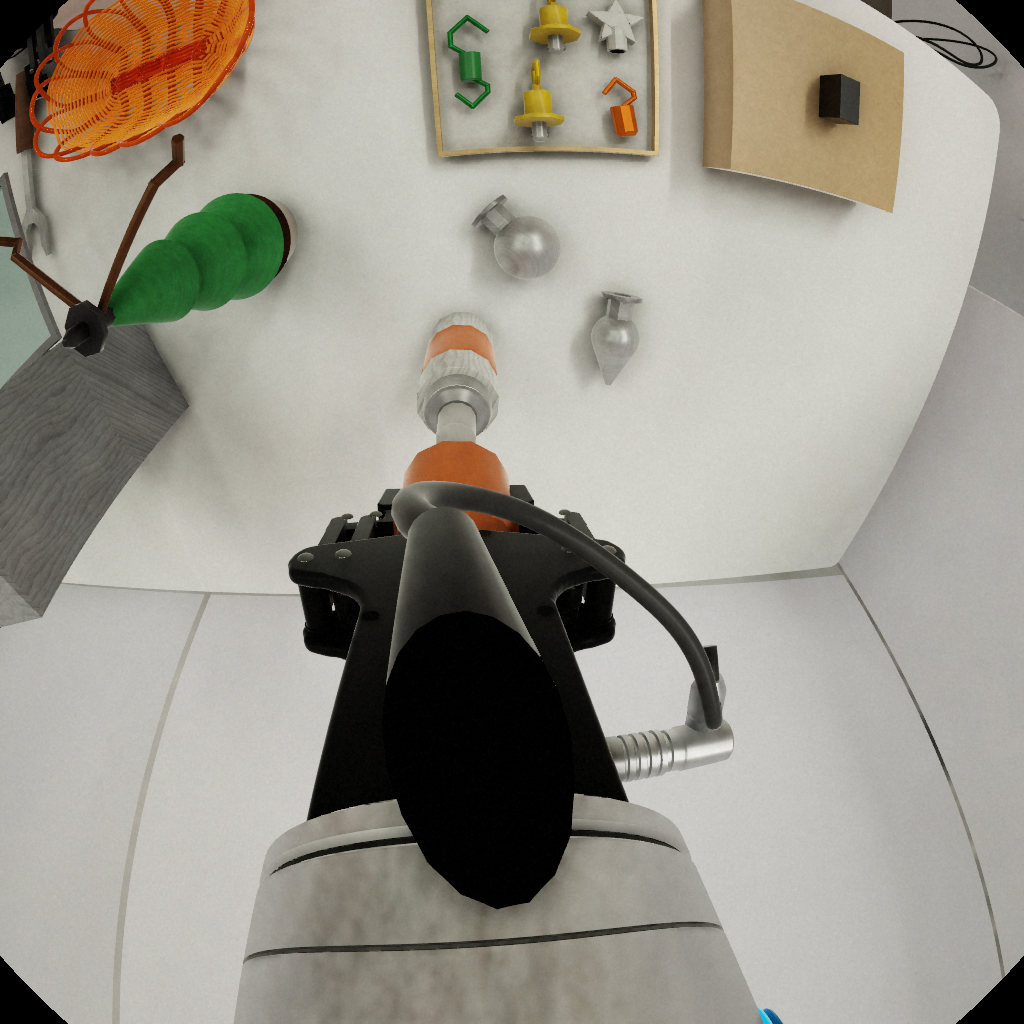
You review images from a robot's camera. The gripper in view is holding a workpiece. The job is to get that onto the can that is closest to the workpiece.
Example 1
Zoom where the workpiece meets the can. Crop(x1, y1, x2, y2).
crop(390, 410, 550, 570)
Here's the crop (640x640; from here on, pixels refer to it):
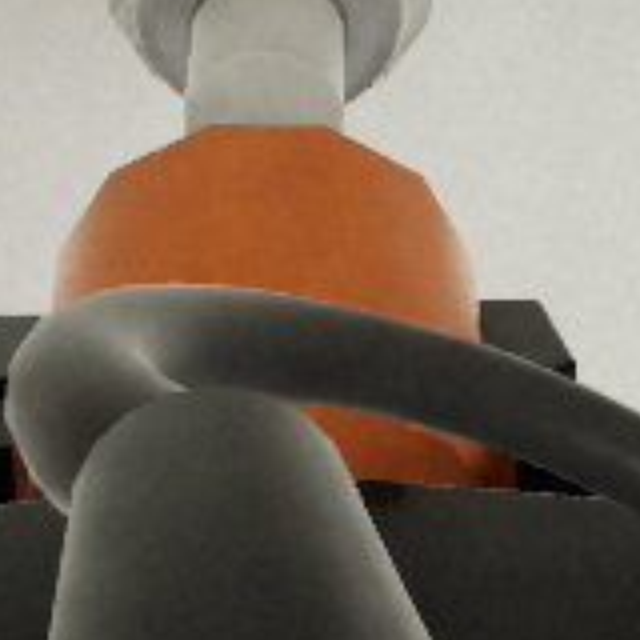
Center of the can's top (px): [263, 121]
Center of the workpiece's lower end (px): [264, 294]
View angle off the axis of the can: 33 degrees
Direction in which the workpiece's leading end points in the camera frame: [-0.10, -0.66, 0.74]
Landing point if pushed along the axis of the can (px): [269, 151]

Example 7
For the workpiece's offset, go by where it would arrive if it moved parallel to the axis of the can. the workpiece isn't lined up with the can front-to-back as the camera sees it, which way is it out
back, away from the camera

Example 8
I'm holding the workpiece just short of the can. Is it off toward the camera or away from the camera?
It's off away from the camera.
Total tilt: 1 degree
